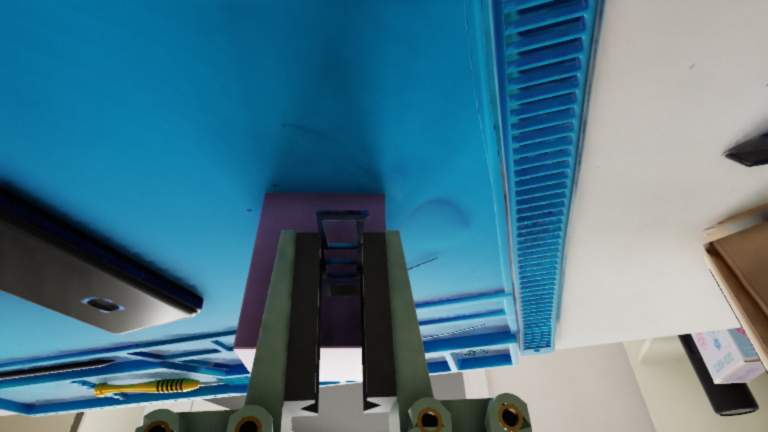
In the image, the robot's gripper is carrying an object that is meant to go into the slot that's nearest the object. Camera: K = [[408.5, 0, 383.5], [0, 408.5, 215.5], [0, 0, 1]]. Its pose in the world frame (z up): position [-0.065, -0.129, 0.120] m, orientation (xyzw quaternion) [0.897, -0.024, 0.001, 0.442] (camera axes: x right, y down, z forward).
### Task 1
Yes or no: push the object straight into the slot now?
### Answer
No. Move the object 3 mm to the right and 5 mm toward the viewer. Then push it straight in.
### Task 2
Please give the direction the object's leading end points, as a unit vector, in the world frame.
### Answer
[-0.10, -1.00, 0.01]
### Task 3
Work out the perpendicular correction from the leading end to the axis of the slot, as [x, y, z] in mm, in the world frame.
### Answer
[3.9, -0.3, 4.7]
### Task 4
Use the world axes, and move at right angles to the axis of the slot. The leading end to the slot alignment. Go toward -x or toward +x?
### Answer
+x
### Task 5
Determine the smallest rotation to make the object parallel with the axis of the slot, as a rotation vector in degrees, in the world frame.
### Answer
[1, 0, 1]
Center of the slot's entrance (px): (352, 290)
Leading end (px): (341, 276)
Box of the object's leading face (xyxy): [322, 274, 360, 278]
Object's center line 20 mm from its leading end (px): (340, 245)
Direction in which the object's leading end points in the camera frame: [-0.05, 0.62, 0.78]
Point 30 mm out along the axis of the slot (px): (350, 245)
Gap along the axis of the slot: 2 mm
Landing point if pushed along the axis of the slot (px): (342, 278)
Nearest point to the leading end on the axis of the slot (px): (352, 287)
